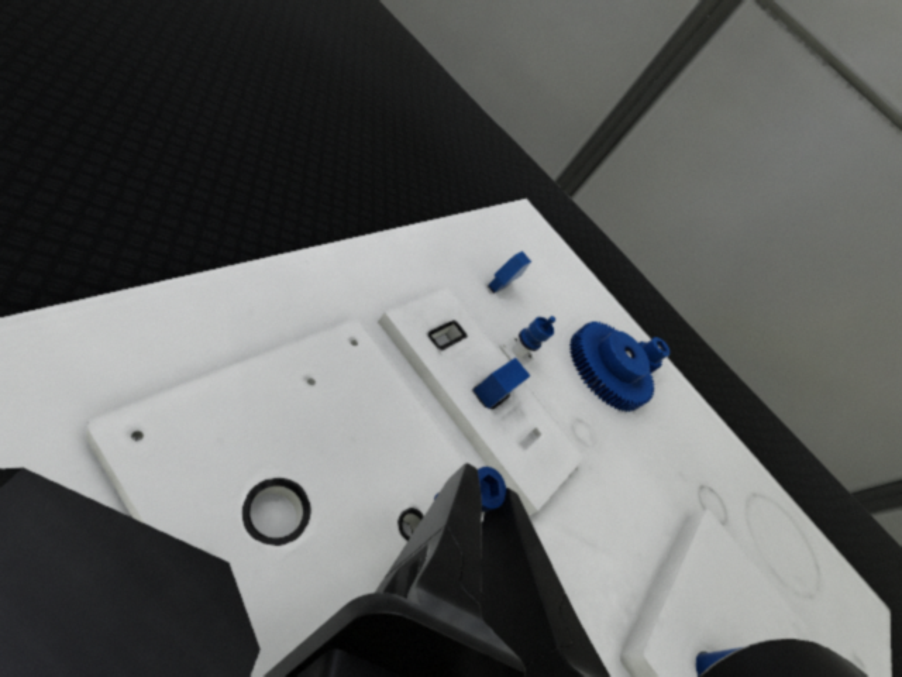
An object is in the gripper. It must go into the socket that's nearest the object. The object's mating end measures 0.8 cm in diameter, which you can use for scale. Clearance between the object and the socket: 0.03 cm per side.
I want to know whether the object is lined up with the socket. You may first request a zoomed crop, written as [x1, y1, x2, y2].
[350, 410, 500, 560]
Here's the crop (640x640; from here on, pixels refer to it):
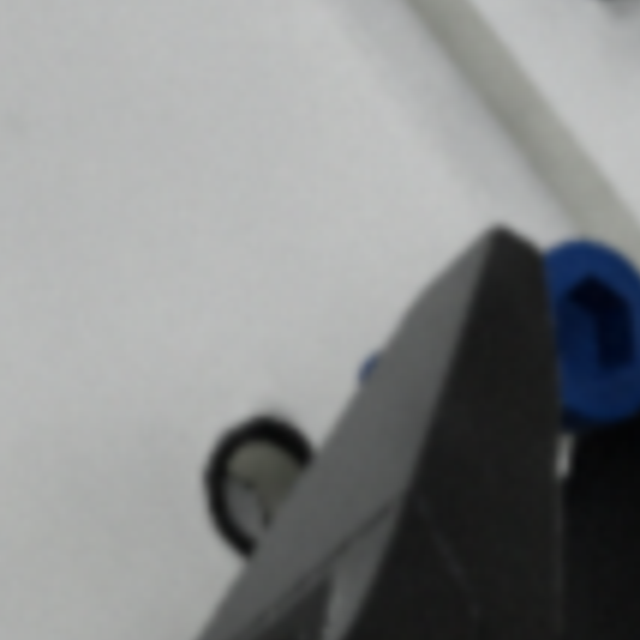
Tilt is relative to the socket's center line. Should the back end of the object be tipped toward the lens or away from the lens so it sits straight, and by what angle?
Away from the lens, 4°
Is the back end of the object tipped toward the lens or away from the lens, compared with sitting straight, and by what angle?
Toward the lens, 4°
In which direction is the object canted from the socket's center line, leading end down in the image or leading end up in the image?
up
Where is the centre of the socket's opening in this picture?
(269, 491)
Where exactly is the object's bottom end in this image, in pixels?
(396, 398)
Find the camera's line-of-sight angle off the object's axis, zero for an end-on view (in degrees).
32 degrees
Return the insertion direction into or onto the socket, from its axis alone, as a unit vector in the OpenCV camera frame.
[-0.50, 0.55, 0.67]
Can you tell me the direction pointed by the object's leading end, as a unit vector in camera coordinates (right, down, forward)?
[-0.52, 0.42, 0.74]
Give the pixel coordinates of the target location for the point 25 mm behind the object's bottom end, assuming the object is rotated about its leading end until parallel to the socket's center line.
(565, 282)
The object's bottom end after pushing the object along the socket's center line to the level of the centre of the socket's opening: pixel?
(268, 487)
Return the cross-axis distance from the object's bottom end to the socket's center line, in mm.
0 mm
